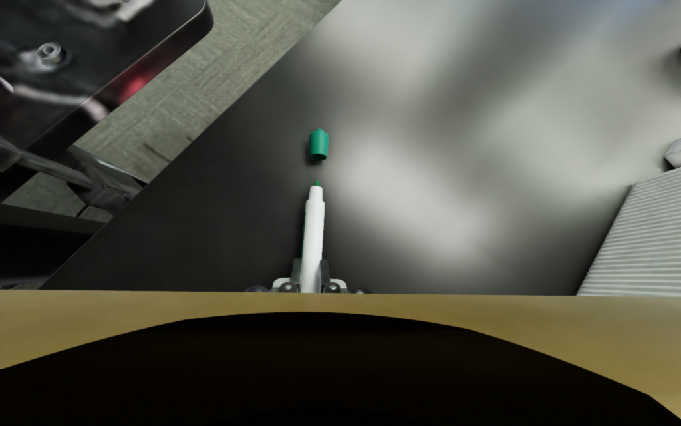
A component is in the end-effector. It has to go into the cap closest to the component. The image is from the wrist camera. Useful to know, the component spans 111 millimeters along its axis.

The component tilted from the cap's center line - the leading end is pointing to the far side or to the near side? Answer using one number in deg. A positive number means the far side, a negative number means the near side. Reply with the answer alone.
1
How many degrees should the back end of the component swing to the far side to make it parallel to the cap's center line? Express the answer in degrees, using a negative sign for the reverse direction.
1
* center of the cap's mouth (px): (318, 157)
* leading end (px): (316, 180)
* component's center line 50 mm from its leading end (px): (313, 233)
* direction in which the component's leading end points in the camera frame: [0.04, -0.97, 0.23]
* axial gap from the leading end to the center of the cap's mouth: 23.9 mm
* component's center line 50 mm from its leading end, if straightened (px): (313, 233)
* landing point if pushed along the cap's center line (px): (318, 157)
